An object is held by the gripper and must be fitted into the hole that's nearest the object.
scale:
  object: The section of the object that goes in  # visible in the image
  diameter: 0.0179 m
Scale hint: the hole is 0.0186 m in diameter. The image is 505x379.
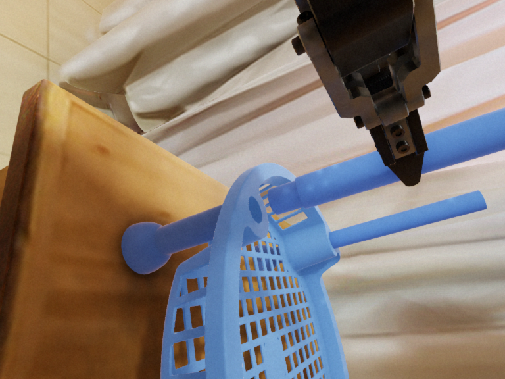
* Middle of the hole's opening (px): [255, 209]
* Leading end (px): [272, 202]
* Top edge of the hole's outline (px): [250, 196]
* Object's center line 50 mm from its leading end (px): [347, 178]
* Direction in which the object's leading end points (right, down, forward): [-0.89, 0.30, 0.33]
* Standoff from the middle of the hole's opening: 0.0122 m
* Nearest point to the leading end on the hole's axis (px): [271, 204]
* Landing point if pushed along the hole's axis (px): [256, 207]
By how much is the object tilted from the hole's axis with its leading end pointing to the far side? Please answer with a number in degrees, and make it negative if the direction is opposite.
-2.8
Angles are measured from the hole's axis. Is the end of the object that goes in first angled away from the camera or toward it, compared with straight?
toward
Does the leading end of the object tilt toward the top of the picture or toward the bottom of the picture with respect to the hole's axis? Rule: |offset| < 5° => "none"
none
